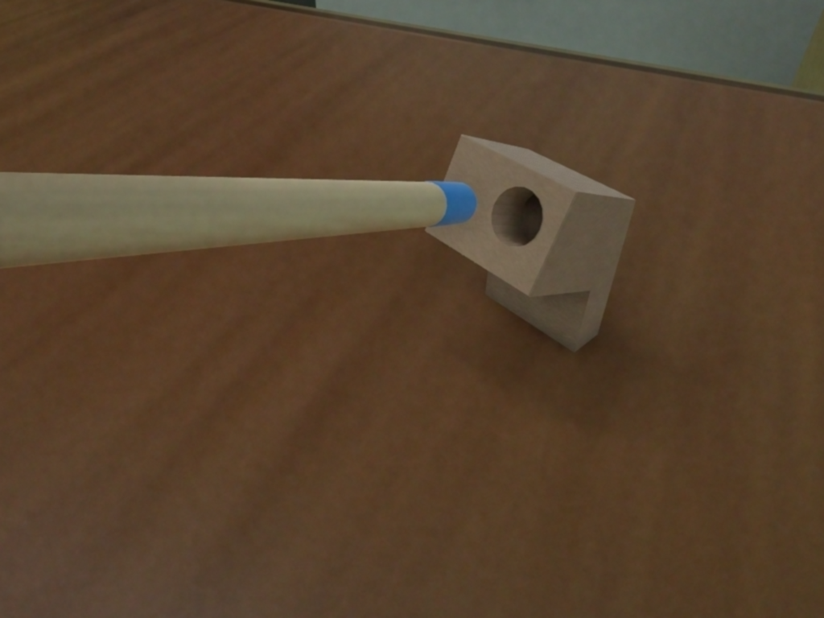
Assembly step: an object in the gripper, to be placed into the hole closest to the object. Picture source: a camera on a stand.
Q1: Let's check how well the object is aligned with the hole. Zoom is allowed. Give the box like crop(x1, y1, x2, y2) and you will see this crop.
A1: crop(350, 90, 630, 370)
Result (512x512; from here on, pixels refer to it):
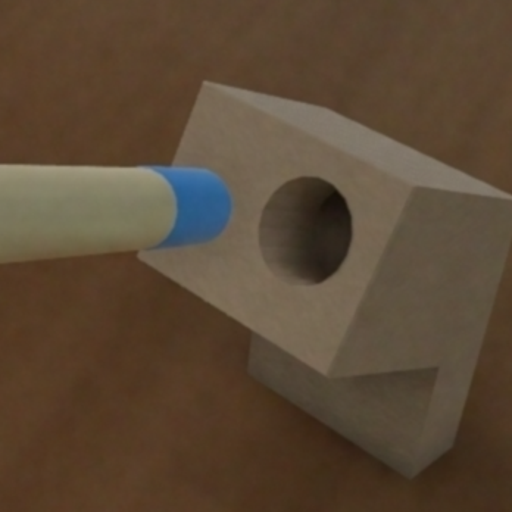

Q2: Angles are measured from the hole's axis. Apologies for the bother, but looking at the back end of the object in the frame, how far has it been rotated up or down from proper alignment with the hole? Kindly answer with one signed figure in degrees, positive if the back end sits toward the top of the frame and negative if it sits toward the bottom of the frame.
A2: -3°

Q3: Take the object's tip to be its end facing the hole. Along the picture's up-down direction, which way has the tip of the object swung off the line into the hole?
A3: Upward

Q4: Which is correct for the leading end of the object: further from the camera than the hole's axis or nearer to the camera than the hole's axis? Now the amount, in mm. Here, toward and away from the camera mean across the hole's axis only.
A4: 2.0 mm nearer

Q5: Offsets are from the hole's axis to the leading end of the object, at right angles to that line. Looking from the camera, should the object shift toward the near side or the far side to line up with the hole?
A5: Far side

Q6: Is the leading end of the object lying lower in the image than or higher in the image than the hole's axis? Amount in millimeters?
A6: 2.0 mm higher

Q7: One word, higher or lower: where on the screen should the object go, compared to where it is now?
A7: lower

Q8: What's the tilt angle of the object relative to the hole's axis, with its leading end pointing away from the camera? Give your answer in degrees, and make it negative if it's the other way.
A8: 11

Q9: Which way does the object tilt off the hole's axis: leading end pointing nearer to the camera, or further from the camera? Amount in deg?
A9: 11° further

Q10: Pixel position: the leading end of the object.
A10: (207, 206)

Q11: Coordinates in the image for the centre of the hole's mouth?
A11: (303, 231)

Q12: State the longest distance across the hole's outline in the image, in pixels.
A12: 111

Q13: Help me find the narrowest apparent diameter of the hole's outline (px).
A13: 93

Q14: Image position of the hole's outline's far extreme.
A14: (257, 227)

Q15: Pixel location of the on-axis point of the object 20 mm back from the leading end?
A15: (112, 209)

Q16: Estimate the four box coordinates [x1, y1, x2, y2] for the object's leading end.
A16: [177, 172, 237, 239]

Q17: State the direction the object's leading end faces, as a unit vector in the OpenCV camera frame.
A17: [0.50, -0.16, 0.85]

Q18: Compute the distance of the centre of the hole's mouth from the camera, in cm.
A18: 14.8 cm

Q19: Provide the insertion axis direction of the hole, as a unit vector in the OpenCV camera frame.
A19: [0.65, -0.07, 0.75]

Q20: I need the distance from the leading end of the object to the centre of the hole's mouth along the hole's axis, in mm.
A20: 22.9

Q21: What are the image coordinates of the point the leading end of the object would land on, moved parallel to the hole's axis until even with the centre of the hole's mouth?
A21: (319, 216)

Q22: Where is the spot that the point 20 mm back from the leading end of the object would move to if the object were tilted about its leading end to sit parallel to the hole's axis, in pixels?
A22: (80, 195)

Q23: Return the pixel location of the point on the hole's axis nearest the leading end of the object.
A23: (190, 224)

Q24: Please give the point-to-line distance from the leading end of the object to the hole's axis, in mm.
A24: 2.8
